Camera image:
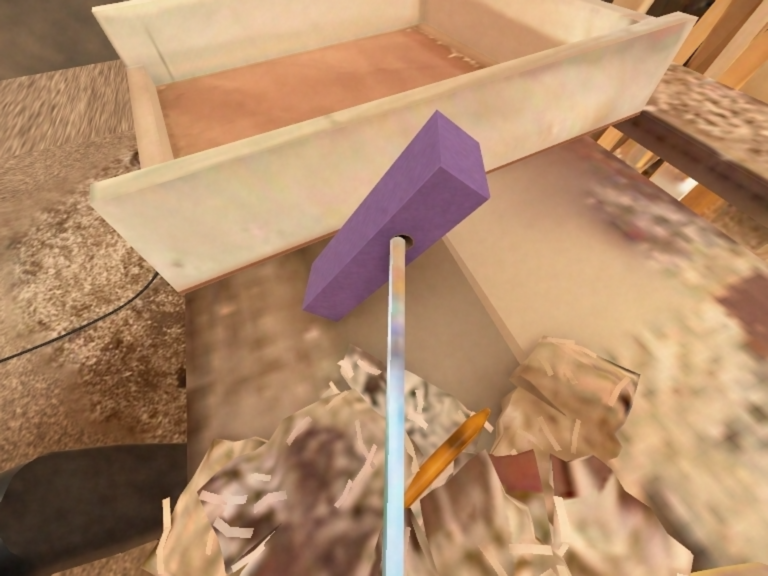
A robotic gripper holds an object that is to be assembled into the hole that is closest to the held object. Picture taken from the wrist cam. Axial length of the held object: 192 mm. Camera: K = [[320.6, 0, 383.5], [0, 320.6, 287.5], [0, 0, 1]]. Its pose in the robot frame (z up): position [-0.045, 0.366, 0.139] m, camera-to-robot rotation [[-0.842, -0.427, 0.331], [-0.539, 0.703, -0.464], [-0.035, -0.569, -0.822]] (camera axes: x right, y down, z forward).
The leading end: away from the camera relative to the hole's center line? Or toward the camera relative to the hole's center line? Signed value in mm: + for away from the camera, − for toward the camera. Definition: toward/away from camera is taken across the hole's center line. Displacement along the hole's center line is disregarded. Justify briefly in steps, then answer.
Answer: Leading end at (397, 238), hole at (402, 242)
Gap along the axis ≈ 0.6 mm
Pushed straight in, it lands at (397, 237)
Its miss has a component of 4.5 px toward the camera
Scale that way ≈ 1.61 px/mm
Offset = 4.5 / 1.61 = 2.8 mm
Answer: -2.8
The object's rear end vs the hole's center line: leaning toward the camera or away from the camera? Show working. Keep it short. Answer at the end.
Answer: Leading end at (397, 238)
50 mm back along its center line: (396, 354)
If it were straight, that would be at (393, 348)
The difference has a component of 6.7 px away from the camera
At about 1.18 px/mm, that's 6.7 / 1.18 = 5.7 mm
Its rear end leans asin(5.7 / 50) = 7° that way, so its leading end points toward the camera
Answer: away
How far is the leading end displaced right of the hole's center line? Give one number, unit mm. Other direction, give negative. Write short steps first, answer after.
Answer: Leading end at (397, 238), hole at (402, 242)
Gap along the axis ≈ 0.6 mm
Pushed straight in, it lands at (397, 237)
Its miss has a component of 4.4 px left
Scale that way ≈ 2.33 px/mm
Offset = 4.4 / 2.33 = 1.9 mm
Answer: -1.9
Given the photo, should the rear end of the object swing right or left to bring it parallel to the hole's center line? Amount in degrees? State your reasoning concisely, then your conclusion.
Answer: Leading end at (397, 238)
50 mm back along its center line: (396, 354)
If it were straight, that would be at (393, 348)
The difference has a component of 2.5 px right
At about 2.91 px/mm, that's 2.5 / 2.91 = 0.9 mm
Its rear end leans asin(0.9 / 50) = 1° that way, so its leading end points left
Answer: 1° left
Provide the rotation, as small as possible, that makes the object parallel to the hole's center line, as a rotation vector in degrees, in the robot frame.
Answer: [6, 3, -1]
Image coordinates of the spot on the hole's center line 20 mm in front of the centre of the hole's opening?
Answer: (401, 279)
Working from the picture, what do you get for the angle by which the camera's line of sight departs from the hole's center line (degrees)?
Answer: 47
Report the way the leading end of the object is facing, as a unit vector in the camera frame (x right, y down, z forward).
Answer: [0.03, -0.88, 0.47]
